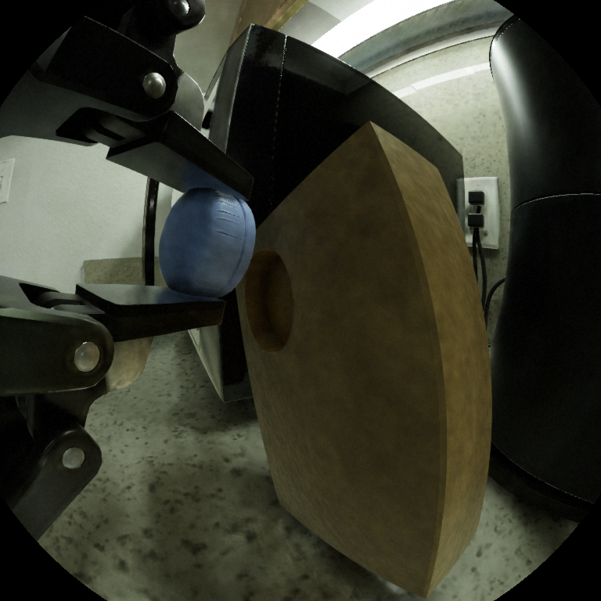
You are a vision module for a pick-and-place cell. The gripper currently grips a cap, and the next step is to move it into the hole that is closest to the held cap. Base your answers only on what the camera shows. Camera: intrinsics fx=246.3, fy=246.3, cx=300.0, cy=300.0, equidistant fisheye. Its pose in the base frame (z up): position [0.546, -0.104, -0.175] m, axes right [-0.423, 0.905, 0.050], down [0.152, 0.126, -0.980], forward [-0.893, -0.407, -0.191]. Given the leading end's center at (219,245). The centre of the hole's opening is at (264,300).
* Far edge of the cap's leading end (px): (192,248)
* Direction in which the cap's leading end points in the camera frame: [0.55, 0.05, 0.84]
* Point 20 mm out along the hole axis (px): (204,305)
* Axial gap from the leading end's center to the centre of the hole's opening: 15 mm
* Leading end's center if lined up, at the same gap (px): (221,303)
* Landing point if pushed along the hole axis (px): (261,247)
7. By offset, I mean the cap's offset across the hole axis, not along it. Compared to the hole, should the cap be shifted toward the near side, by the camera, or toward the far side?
Toward the near side, 2 mm.
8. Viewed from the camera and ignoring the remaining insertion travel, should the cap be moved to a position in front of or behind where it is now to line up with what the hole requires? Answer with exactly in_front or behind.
in_front
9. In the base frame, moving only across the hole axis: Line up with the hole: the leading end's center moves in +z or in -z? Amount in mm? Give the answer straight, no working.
-z, 17 mm
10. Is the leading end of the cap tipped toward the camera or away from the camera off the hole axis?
Away
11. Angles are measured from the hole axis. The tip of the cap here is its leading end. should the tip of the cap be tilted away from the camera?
no
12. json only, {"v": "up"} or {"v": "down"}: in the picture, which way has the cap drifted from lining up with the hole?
{"v": "up"}
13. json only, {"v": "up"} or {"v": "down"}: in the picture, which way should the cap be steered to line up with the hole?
{"v": "down"}
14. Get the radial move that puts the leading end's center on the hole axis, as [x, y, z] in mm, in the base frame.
[1.9, 3.3, -17.4]
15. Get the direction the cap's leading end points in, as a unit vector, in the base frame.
[-0.97, 0.16, -0.18]
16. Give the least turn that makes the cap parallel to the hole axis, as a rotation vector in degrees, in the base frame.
[5, 9, -21]
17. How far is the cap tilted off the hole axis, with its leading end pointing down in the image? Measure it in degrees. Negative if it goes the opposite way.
8
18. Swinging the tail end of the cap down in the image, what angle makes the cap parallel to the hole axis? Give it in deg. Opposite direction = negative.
8
